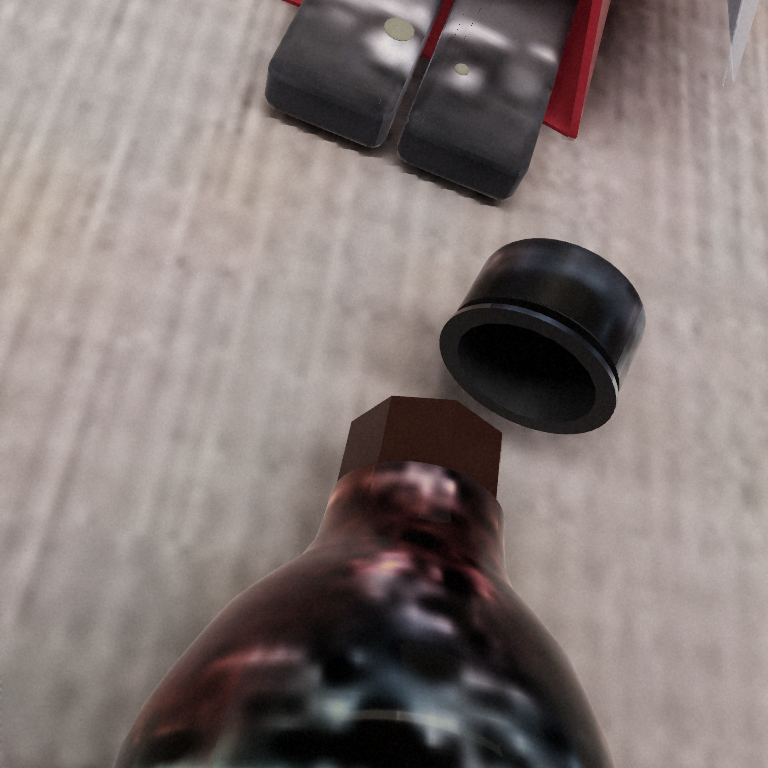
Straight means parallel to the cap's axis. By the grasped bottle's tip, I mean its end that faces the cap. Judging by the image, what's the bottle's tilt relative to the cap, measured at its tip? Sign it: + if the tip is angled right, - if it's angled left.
-16.7°
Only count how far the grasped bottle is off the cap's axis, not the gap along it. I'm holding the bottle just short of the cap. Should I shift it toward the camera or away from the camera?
I should shift it toward the camera.
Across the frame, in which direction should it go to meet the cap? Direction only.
right
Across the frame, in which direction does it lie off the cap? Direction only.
left
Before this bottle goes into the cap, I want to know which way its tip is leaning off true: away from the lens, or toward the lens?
Away from the lens
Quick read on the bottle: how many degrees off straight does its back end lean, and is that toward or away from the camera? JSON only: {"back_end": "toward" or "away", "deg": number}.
{"back_end": "toward", "deg": 12.0}
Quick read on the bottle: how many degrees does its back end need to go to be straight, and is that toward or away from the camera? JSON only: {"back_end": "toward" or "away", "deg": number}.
{"back_end": "away", "deg": 12.0}
